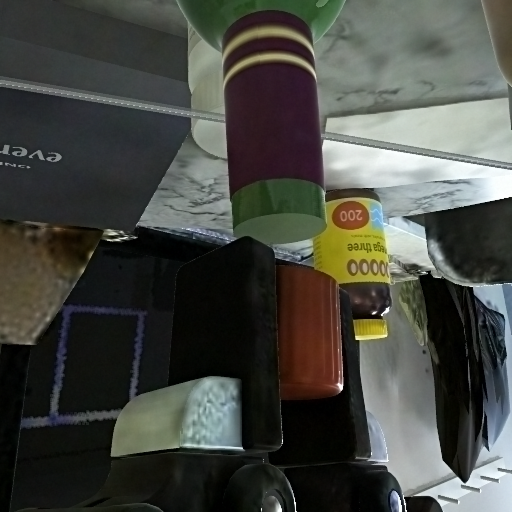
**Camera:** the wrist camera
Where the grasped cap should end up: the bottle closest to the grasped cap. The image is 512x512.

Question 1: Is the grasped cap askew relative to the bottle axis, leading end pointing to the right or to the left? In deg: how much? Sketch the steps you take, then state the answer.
Leading end at (282, 287)
20 mm back along its center line: (281, 382)
If it were straight, that would be at (288, 384)
The difference has a component of 7.3 px to the left
At about 5.04 px/mm, that's 7.3 / 5.04 = 1.4 mm
Its rear end leans asin(1.4 / 20) = 4° that way, so its leading end points to the right
Answer: 4° right
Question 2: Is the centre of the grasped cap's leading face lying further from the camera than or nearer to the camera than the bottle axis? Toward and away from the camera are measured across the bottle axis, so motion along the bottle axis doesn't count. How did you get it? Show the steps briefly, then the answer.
Leading end at (282, 287), bottle at (279, 230)
Gap along the axis ≈ 12.3 mm
Pushed straight on, it lands at (278, 232)
Its miss has a component of 2.2 px further from the camera
Scale that way ≈ 1.47 px/mm
Offset = 2.2 / 1.47 = 1.5 mm
Answer: further
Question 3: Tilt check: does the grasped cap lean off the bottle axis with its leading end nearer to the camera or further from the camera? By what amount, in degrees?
10° further
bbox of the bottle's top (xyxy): [232, 213, 327, 244]
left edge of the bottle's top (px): (232, 233)
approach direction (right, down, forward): [-0.05, -0.96, 0.27]
